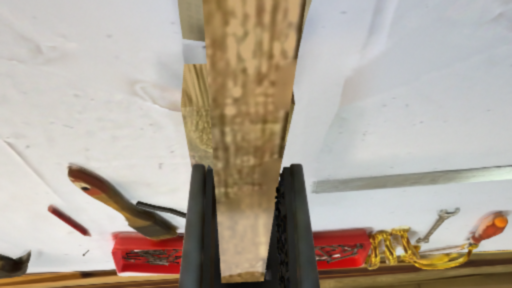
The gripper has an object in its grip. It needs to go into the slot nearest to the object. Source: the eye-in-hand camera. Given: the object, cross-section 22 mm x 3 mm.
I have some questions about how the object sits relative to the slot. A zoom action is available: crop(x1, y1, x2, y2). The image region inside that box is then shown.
crop(180, 188, 280, 288)
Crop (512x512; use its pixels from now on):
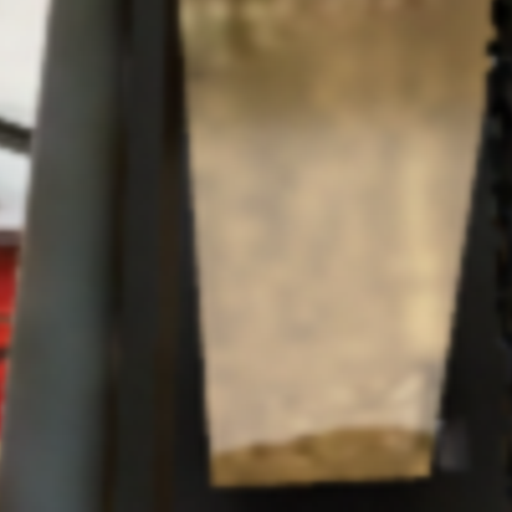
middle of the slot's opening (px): [337, 447]
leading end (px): [320, 467]
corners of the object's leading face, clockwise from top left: [212, 457], [425, 447], [428, 476], [212, 486]
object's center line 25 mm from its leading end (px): [324, 364]
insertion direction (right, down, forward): [-0.04, 0.54, 0.84]
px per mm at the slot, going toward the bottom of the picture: 9.8
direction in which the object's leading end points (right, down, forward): [-0.04, 0.64, 0.76]
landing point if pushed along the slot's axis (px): [319, 472]
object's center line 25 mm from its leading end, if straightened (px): [324, 398]
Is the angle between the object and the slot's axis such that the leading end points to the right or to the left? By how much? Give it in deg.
0°
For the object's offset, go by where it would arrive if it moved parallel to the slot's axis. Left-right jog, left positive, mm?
-2 mm
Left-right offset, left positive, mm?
2 mm
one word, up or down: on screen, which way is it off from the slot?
down
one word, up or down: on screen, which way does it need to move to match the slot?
up
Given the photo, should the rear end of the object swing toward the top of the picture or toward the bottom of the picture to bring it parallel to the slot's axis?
down
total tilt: 7°
